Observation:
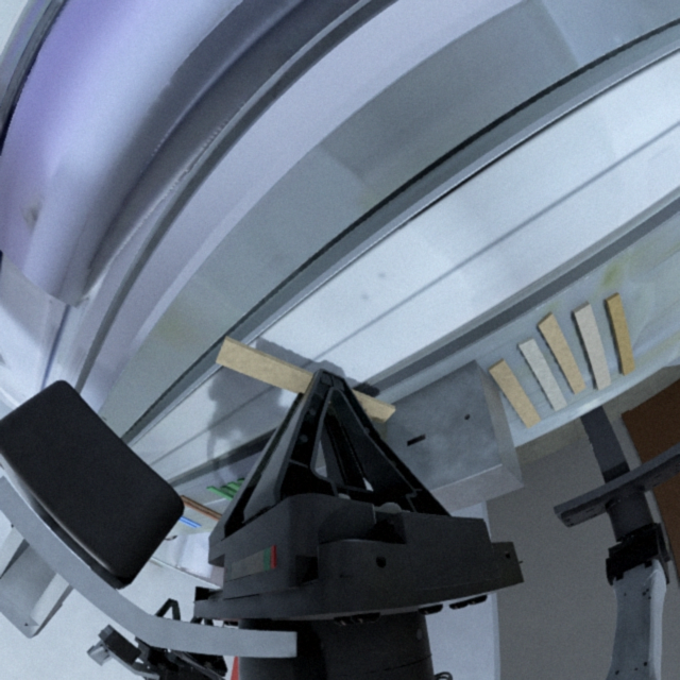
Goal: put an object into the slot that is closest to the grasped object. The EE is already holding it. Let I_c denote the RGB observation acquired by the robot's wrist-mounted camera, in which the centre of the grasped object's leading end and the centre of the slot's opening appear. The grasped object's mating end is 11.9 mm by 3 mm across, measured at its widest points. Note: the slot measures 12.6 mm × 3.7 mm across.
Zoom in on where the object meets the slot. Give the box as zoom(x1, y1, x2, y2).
zoom(360, 360, 480, 480)
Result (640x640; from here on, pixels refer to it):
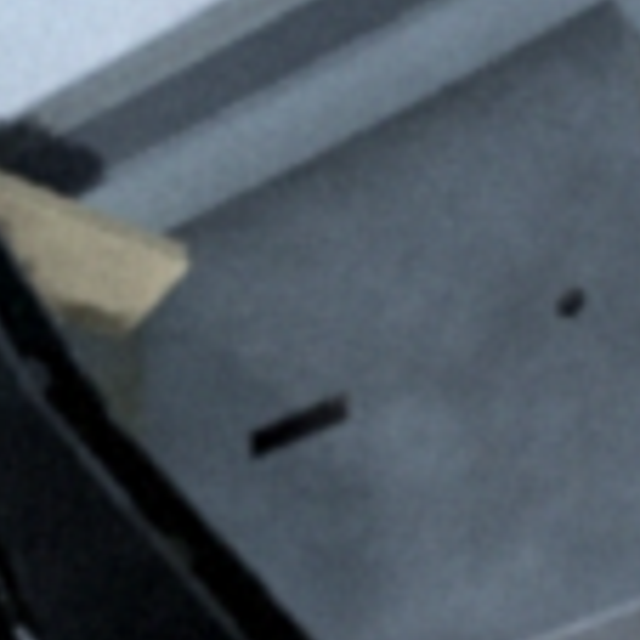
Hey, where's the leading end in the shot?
[155, 293]
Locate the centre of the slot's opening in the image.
[298, 426]
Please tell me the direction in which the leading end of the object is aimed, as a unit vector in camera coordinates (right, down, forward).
[0.83, 0.38, 0.41]
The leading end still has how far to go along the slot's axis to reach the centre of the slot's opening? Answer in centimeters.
3.54 cm
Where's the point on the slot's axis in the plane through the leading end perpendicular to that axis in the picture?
[104, 277]
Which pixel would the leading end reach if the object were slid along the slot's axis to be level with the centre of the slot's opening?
[349, 444]
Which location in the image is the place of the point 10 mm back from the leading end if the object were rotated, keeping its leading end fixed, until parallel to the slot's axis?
[91, 243]
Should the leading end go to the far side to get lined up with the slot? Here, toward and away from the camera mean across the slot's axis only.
yes
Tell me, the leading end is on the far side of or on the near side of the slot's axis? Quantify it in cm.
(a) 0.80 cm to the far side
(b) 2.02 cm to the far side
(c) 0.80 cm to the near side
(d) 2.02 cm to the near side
c
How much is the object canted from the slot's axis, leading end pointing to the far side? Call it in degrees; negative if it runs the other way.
-2
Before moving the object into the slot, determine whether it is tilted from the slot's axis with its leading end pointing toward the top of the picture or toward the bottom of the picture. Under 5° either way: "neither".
up
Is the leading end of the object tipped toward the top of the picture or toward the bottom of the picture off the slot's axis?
up
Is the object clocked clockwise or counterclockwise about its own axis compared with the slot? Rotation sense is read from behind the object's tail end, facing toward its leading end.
counterclockwise
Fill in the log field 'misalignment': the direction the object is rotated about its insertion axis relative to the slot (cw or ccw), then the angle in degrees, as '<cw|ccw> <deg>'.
ccw 10
